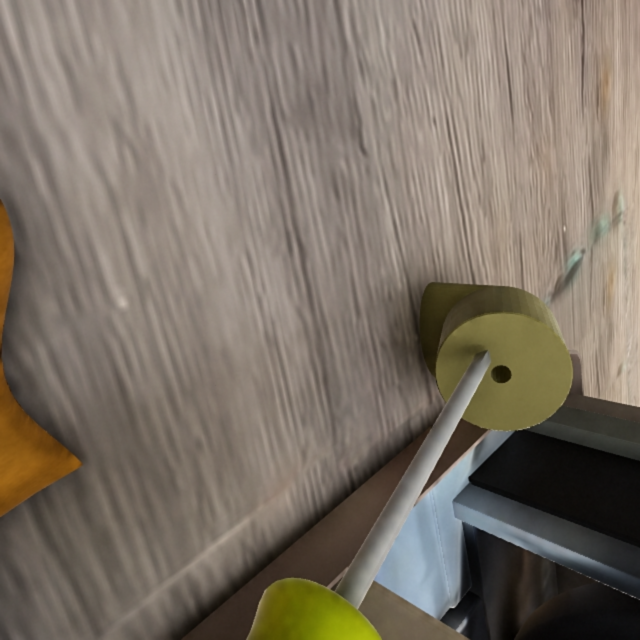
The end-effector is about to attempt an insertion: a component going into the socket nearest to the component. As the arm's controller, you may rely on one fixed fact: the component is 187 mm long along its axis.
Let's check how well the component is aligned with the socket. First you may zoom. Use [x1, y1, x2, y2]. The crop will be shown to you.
[410, 290, 530, 410]
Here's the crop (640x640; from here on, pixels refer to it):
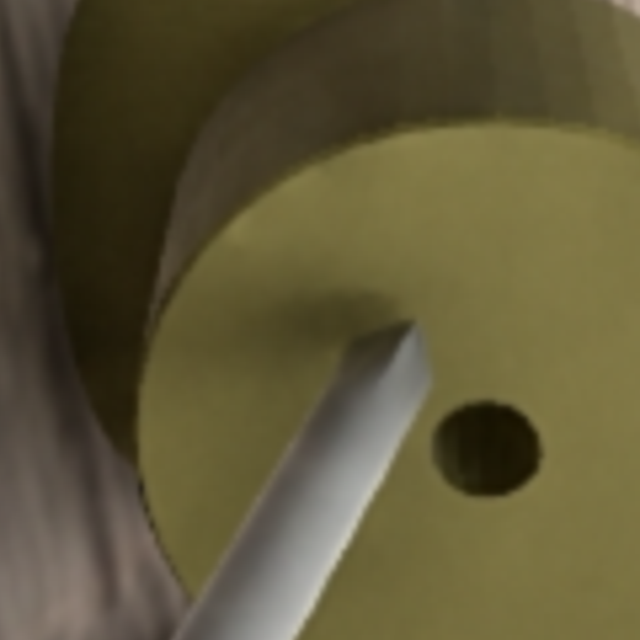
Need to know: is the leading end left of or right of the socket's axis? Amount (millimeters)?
3.9 mm left
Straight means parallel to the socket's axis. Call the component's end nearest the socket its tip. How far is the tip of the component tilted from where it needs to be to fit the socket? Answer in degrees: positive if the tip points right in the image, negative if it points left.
+15°
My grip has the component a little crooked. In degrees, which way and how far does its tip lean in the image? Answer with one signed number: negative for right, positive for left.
-15°
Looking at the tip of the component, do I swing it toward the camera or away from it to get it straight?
Away
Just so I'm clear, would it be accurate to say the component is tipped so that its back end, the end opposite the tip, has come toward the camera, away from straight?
No
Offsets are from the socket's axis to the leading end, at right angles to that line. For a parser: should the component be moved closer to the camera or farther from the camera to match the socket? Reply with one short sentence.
It should be moved farther from the camera.
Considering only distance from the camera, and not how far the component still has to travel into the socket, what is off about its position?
It is too close to the camera
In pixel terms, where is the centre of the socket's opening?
[486, 449]
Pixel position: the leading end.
[411, 327]
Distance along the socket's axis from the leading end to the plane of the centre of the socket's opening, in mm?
1.2 mm
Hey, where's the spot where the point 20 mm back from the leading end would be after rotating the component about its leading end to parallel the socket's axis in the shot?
[413, 472]
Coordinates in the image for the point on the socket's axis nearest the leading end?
[486, 458]
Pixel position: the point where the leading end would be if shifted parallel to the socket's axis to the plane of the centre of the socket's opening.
[411, 320]
